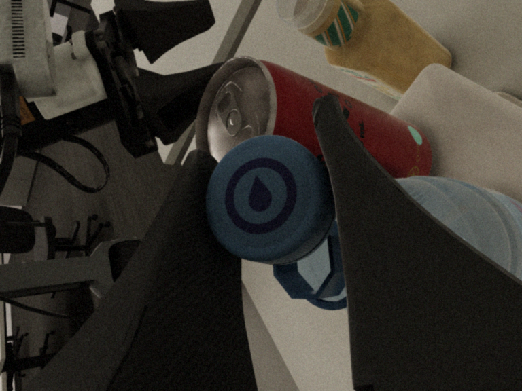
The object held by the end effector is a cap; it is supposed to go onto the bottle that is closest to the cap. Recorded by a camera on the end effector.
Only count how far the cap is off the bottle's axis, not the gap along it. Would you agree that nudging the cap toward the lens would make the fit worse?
Yes
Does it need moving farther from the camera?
Yes.
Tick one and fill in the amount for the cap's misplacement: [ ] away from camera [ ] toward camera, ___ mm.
Toward camera, 3.4 mm
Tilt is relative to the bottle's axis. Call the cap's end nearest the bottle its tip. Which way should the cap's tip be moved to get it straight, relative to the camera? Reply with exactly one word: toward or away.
toward
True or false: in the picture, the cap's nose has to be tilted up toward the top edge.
True
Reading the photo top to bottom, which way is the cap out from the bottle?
Toward the top
